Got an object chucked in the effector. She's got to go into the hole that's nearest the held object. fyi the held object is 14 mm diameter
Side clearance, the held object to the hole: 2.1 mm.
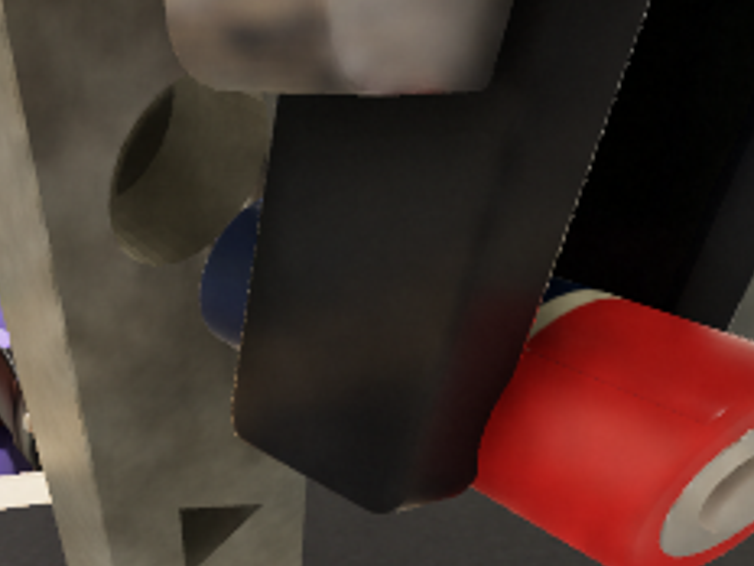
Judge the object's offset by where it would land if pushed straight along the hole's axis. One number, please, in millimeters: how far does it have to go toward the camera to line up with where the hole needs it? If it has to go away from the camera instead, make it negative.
+4.4 mm
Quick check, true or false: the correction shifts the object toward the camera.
True
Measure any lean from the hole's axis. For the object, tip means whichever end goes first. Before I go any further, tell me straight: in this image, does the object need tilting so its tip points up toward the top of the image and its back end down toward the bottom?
Yes
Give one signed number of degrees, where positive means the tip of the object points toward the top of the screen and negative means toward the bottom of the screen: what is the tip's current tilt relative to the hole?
-5
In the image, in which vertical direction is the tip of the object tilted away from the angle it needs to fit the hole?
Down
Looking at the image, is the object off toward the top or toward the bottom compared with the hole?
It's off toward the bottom of the image.
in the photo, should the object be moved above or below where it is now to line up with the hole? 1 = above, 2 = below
1
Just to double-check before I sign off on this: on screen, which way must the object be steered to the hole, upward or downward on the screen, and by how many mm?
Upward, 3.6 mm
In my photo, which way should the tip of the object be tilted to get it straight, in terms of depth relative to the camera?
Toward the camera
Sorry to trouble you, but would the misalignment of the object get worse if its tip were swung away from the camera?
Yes
